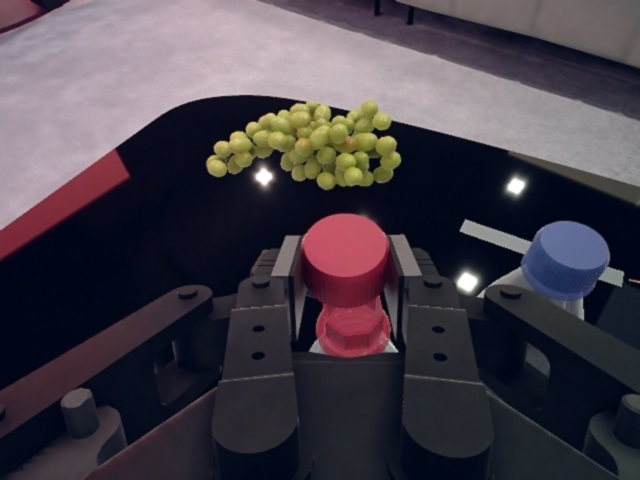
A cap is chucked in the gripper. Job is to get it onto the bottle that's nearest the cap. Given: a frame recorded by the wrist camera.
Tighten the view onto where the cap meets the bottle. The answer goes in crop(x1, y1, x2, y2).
crop(270, 200, 440, 370)
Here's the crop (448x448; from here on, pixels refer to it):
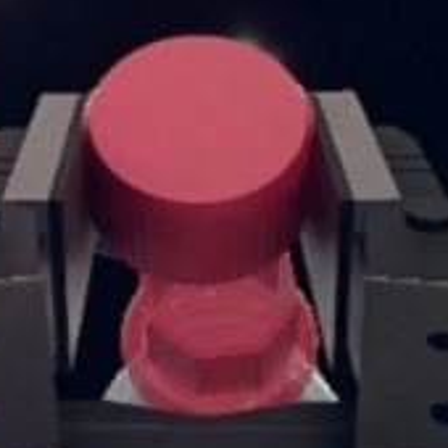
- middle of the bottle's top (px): [217, 286]
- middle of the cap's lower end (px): [198, 189]
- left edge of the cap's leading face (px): [86, 190]
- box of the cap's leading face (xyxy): [86, 104, 310, 286]
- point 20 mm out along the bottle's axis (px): [216, 212]
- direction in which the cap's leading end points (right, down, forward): [0.05, 0.64, 0.76]
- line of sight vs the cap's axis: 35.9 degrees
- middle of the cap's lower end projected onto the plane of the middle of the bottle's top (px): [201, 283]
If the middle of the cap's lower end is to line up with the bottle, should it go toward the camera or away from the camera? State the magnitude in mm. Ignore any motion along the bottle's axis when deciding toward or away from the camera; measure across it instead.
1 mm toward
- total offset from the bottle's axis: 3 mm
